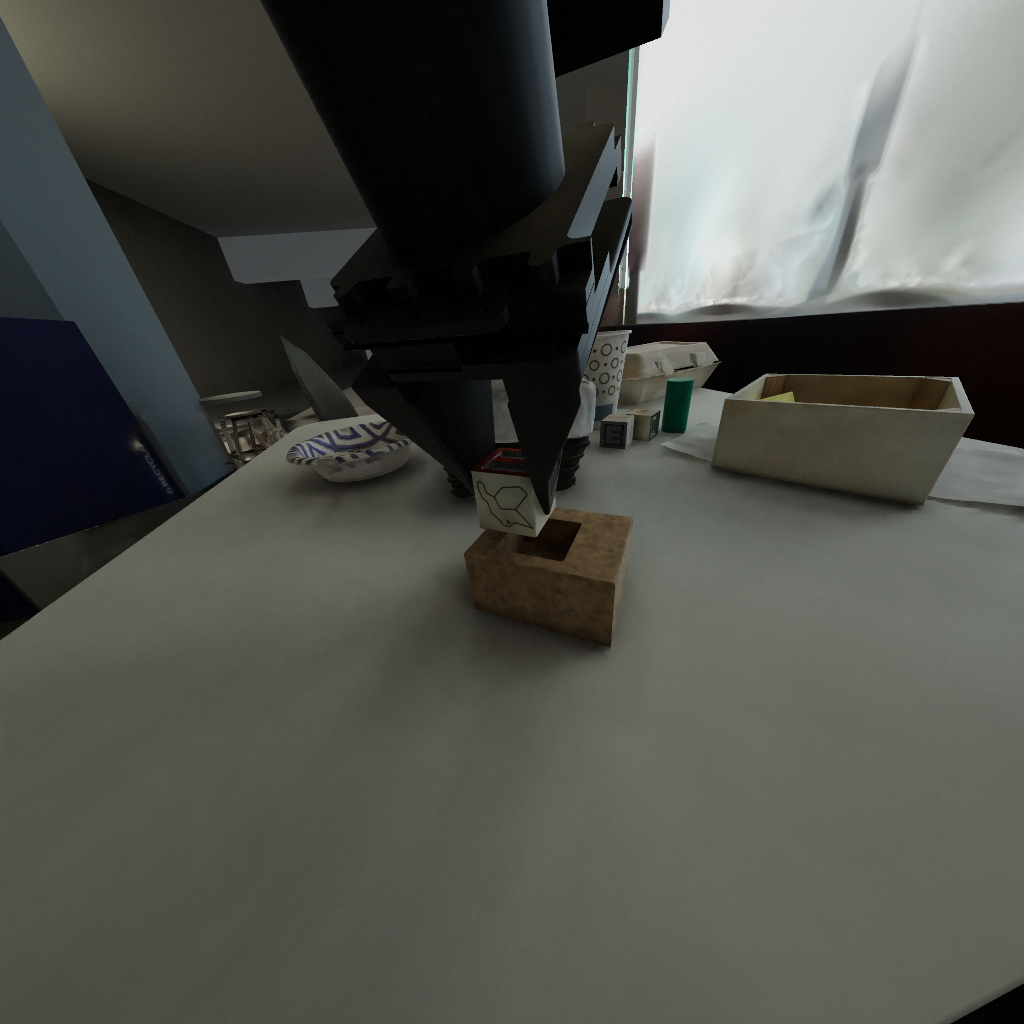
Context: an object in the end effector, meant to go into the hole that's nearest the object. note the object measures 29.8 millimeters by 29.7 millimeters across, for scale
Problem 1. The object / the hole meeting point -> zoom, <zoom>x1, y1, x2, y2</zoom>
<zoom>430, 420, 640, 630</zoom>
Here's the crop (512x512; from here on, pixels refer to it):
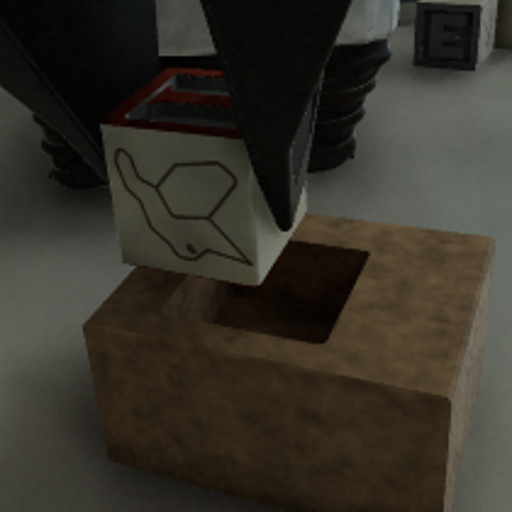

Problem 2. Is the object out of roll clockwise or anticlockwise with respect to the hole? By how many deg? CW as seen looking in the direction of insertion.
0 degrees

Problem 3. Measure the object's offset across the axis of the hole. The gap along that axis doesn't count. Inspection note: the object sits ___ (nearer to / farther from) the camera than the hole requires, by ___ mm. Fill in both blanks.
Farther from, 3 mm

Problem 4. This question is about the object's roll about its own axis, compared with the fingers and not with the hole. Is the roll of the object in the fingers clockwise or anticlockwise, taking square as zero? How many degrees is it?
Clockwise, 1 degree

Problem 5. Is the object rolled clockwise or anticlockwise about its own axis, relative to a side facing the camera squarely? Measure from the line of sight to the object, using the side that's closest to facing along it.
Clockwise

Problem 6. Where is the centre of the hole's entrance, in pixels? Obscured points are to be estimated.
(268, 281)

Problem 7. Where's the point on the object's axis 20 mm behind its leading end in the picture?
(208, 149)

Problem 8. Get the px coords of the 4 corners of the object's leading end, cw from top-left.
(182, 194), (307, 211), (258, 288), (120, 263)

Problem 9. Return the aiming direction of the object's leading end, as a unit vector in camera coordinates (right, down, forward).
[0.09, 0.86, 0.51]

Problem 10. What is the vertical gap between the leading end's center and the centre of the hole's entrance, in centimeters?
1.0 cm

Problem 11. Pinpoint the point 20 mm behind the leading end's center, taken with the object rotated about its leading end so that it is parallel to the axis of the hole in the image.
(208, 148)

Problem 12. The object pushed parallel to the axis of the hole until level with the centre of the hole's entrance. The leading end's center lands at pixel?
(220, 277)
